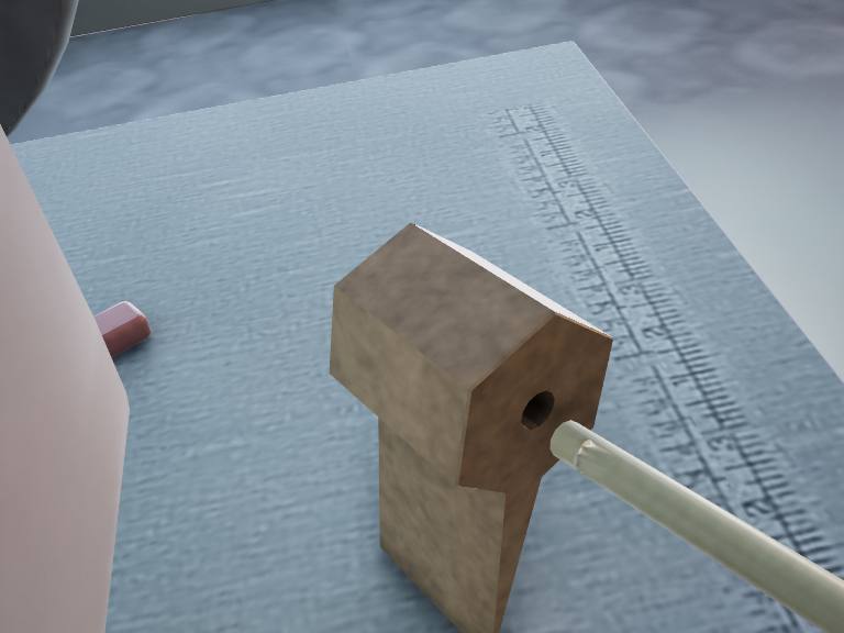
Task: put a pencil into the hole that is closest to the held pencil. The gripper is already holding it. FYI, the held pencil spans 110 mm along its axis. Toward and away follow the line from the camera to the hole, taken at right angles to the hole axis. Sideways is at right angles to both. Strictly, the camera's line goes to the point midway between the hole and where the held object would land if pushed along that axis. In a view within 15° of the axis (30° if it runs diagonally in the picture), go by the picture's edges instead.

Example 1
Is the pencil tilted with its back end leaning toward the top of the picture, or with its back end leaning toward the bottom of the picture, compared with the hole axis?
up

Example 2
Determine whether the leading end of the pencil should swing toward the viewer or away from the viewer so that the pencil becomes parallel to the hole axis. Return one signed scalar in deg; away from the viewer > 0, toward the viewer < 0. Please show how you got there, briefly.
If it were straight, the pencil would be seen about 59° from end-on
It's seen about 49° from end-on
Its back end leans 59 - 49 = 10° toward the viewer, so its leading end points away from the viewer
Answer: -10

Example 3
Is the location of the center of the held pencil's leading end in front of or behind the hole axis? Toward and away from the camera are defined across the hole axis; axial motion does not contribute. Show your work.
Leading end at (565,439), hole at (538,410)
Gap along the axis ≈ 11.1 mm
Pushed straight in, it lands at (525,409)
Its miss has a component of 10.9 px toward the viewer
Scale that way ≈ 2.82 px/mm
Offset = 10.9 / 2.82 = 3.9 mm
Answer: in front
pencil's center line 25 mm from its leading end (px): (664,500)
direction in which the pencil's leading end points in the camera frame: [-0.54, -0.31, 0.79]
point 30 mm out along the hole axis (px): (654,496)
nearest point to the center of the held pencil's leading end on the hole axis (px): (578,439)
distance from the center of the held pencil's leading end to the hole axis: 4.1 mm
